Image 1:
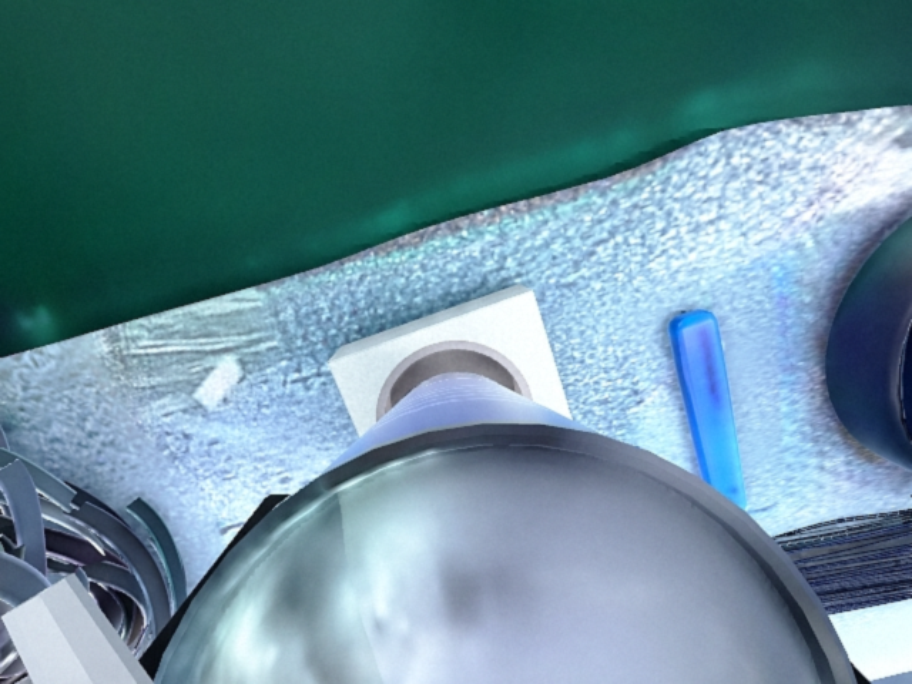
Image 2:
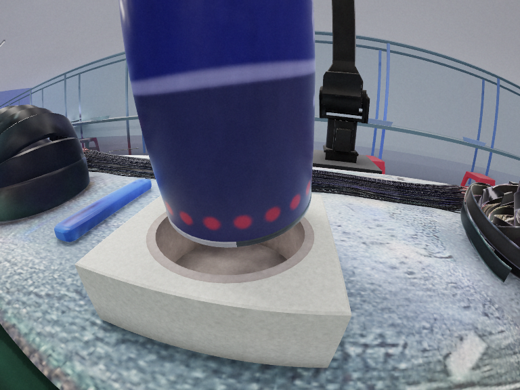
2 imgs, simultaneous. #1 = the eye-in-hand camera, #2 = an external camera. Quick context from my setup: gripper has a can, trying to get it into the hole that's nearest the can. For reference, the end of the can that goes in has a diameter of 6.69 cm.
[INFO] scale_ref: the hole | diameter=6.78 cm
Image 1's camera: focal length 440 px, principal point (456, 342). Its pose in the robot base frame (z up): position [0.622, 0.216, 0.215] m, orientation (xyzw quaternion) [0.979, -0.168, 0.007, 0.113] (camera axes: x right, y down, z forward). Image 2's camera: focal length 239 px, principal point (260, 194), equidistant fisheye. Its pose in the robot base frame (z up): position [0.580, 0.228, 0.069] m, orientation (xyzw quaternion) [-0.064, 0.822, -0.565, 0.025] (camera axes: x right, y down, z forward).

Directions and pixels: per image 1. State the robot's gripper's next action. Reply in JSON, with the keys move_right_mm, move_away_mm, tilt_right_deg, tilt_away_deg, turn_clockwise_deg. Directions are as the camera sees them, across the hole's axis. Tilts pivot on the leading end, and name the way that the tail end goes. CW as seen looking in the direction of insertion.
{"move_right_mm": 0.3, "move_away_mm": -8.3, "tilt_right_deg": 0, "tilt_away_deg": 15, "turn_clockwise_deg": 0}
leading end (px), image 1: (458, 445)
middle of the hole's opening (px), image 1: (455, 417)
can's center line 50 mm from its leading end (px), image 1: (462, 474)
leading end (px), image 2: (237, 194)
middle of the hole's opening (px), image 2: (229, 226)
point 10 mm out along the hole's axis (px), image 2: (229, 206)
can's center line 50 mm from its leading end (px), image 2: (224, 84)
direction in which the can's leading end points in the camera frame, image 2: [0.06, 0.82, 0.57]
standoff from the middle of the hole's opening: 12.8 mm
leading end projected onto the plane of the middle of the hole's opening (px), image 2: (238, 219)
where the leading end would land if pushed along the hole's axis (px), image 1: (457, 433)

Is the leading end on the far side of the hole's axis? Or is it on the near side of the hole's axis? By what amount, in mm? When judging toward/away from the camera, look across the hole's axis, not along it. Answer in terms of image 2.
far side, 7.3 mm

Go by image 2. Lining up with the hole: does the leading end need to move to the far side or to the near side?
near side

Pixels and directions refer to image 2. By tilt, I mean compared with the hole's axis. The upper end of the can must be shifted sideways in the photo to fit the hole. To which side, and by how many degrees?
Right, 7°
